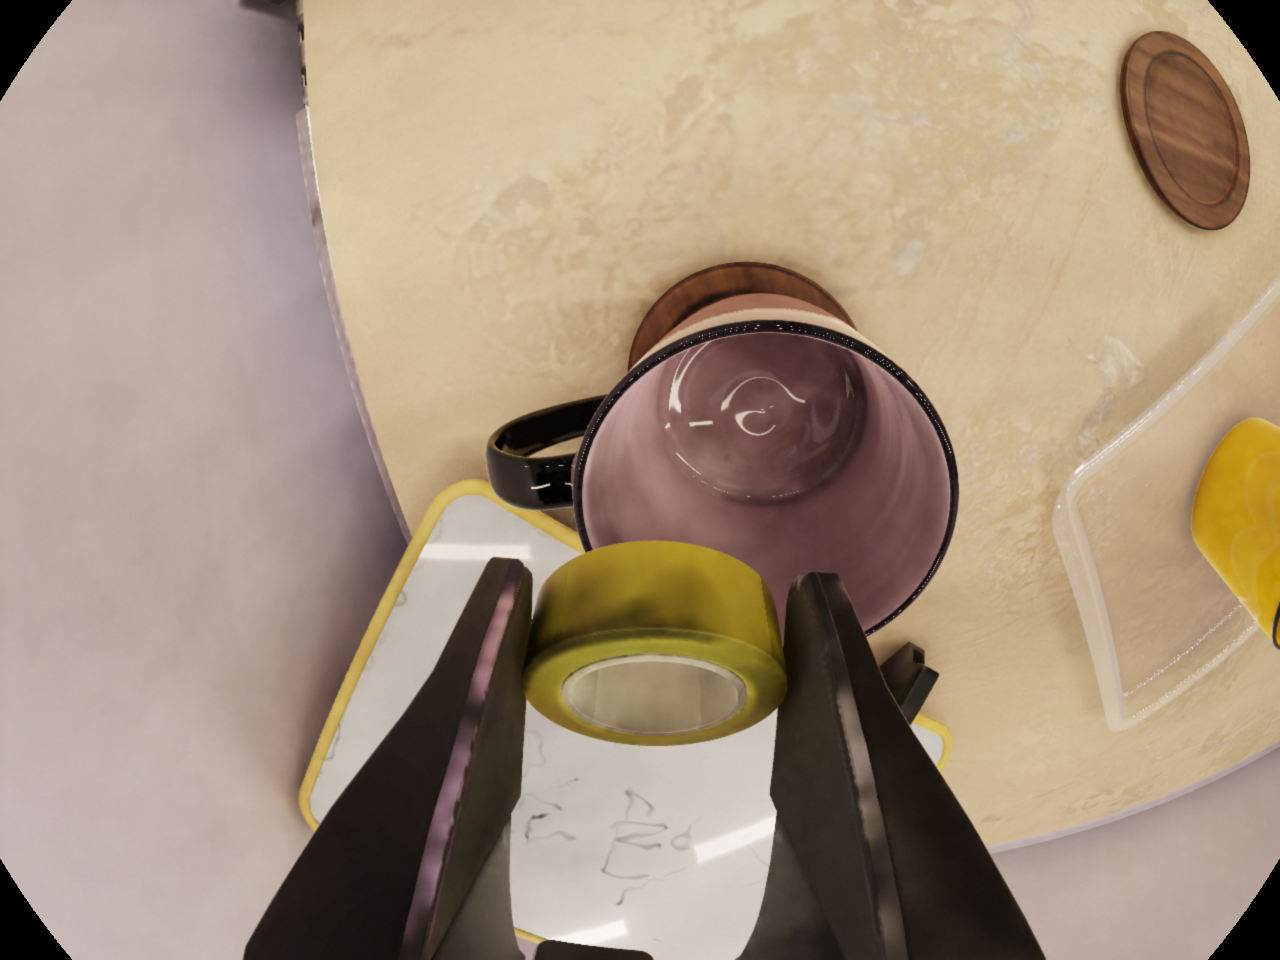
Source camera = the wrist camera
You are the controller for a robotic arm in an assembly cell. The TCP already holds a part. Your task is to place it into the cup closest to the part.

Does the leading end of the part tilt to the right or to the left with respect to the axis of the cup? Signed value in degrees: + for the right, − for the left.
-10

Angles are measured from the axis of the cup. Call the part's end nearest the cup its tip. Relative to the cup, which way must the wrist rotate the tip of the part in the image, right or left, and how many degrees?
Right, 10 degrees

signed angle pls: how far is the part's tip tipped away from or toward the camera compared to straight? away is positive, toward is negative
-12°

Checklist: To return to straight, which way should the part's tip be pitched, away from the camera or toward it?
The tip should be pitched 12° away from the camera.

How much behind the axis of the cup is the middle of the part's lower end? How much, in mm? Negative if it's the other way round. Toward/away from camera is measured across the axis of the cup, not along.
10.1

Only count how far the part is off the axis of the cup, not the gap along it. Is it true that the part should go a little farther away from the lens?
No

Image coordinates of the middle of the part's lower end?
(655, 621)

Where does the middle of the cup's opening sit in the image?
(767, 523)

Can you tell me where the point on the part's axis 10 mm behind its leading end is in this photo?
(654, 665)

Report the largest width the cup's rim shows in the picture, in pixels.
364

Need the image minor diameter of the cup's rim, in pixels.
318

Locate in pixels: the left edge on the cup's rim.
(583, 501)

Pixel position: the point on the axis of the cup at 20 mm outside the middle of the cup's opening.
(768, 577)

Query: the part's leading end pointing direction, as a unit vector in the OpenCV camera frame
[0.03, -0.64, 0.77]

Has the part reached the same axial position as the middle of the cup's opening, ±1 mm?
no

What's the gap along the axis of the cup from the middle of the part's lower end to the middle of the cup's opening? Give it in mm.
25.4 mm

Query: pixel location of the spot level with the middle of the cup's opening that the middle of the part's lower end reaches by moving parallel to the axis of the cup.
(674, 549)
